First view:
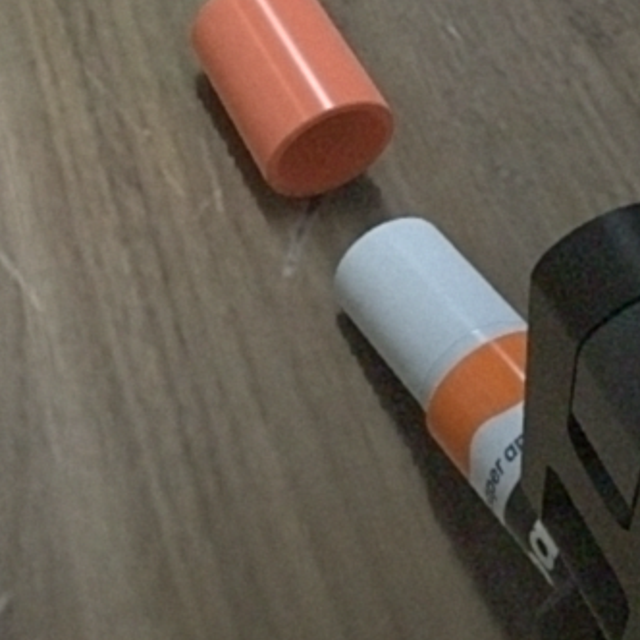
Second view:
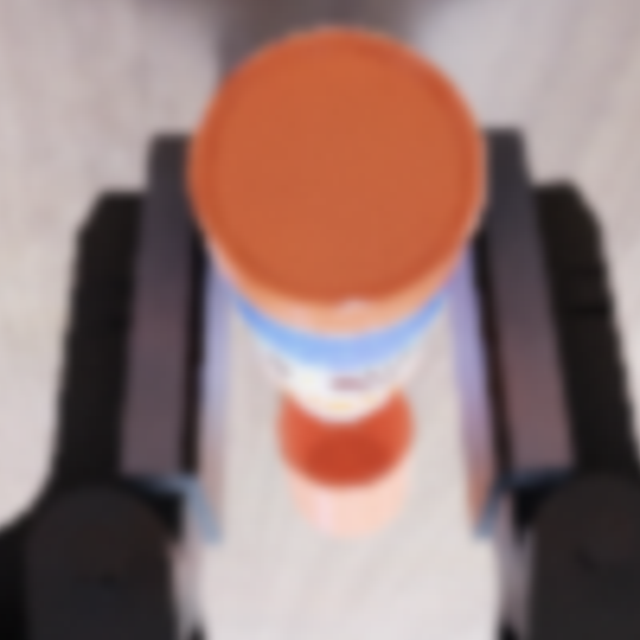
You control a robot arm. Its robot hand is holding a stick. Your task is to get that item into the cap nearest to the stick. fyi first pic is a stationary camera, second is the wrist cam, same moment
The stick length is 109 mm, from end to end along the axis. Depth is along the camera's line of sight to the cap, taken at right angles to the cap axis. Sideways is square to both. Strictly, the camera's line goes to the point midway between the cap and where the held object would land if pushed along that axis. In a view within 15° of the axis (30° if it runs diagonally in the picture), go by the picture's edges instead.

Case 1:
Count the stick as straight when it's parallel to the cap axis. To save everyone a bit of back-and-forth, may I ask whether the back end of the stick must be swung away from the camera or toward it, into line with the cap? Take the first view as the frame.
Away
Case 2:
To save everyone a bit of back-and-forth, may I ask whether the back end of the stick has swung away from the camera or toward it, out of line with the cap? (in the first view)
Toward
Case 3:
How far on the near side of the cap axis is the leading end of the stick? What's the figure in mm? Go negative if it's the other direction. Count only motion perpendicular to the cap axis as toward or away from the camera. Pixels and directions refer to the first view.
-3.3
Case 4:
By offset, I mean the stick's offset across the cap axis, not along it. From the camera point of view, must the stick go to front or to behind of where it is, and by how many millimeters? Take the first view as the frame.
To front, 3.3 mm
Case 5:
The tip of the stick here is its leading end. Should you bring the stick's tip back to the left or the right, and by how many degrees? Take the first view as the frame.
The right, 8°
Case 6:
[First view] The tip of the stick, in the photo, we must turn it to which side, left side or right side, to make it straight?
right
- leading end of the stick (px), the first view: (386, 265)
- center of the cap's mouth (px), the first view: (331, 151)
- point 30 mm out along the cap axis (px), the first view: (411, 281)
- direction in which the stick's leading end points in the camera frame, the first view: [-0.30, -0.58, 0.76]
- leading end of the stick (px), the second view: (339, 358)
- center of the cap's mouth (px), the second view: (345, 426)
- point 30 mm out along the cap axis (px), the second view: (341, 365)
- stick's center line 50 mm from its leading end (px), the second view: (339, 302)
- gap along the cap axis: 23.5 mm
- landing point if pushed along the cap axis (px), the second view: (343, 406)
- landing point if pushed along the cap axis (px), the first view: (325, 165)
